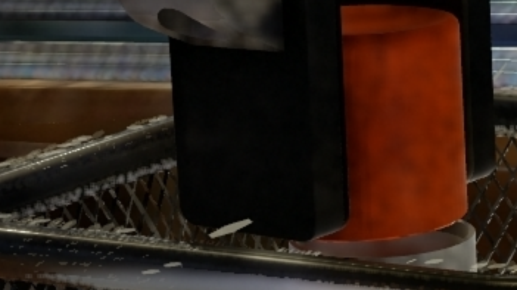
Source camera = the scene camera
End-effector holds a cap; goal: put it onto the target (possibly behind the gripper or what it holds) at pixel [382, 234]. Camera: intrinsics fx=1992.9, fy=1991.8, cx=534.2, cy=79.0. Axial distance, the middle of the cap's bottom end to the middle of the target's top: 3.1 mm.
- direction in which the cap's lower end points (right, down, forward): [0.03, 0.98, 0.18]
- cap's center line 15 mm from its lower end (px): (354, 99)
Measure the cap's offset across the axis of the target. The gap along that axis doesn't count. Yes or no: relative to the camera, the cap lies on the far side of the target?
No
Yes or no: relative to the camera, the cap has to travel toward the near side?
No
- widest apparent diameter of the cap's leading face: 216 px
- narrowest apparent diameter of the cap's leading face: 52 px
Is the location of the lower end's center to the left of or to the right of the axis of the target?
left
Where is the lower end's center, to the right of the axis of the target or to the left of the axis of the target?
left
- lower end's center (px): (359, 214)
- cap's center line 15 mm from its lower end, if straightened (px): (354, 98)
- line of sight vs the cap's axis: 76°
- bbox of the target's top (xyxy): [288, 211, 475, 258]
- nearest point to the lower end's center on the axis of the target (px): (381, 210)
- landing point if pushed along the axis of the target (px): (361, 238)
